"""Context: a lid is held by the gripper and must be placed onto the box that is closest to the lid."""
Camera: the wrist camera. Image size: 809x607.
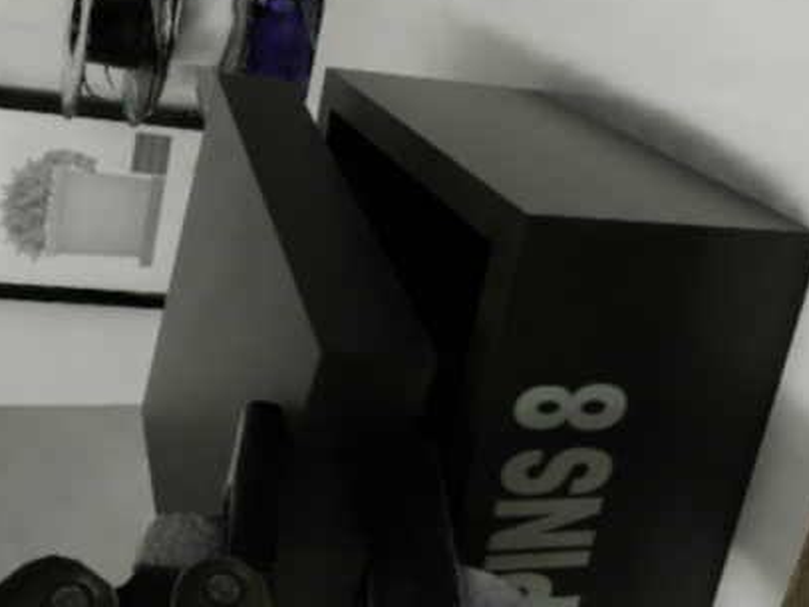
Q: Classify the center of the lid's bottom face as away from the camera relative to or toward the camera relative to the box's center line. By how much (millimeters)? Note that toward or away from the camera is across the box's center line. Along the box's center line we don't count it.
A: Away, 13 mm
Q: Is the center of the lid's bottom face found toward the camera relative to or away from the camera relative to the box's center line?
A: Away
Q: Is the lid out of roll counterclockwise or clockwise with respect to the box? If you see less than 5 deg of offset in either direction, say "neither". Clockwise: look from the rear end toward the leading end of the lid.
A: Clockwise
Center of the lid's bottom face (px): [292, 392]
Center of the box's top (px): [359, 357]
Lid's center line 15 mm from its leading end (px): [223, 390]
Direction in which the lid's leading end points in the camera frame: [0.94, 0.10, 0.32]
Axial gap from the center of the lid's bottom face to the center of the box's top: 10 mm
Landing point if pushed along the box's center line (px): [336, 392]
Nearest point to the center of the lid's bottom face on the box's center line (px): [313, 356]
